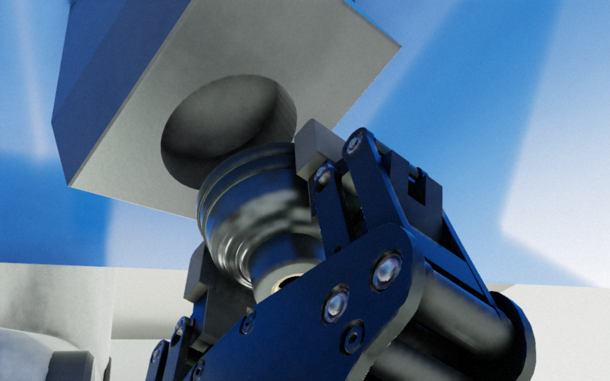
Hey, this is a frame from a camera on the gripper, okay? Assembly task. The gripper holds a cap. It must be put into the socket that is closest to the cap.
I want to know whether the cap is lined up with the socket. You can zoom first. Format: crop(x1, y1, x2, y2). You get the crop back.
crop(110, 60, 410, 360)
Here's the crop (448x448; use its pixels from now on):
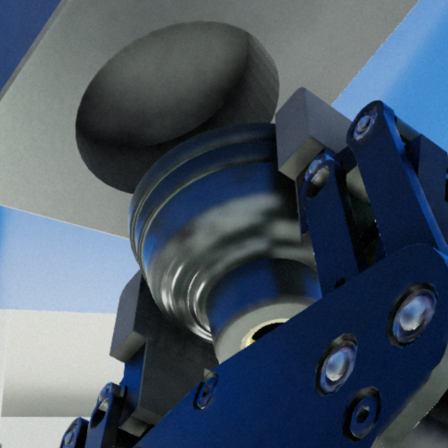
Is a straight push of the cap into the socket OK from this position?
Not yet. Swing the cap's tail end 11° to the right and 8° away from the viewer, pivoting on its leading end. Then guide it straight in.
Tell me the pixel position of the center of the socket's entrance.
[182, 114]
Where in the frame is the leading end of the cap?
[241, 211]
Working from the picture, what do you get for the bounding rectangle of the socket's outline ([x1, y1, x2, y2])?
[76, 20, 279, 195]
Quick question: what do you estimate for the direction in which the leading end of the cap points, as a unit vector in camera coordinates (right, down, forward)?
[-0.22, -0.65, 0.73]
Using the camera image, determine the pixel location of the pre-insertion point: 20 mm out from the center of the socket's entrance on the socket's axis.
[217, 175]
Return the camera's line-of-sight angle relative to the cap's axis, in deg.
43
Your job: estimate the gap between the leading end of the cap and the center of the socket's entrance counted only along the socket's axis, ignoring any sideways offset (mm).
31.2
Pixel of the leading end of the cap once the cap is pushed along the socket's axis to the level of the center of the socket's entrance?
[182, 111]
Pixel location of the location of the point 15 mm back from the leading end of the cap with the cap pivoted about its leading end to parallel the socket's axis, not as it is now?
[275, 269]
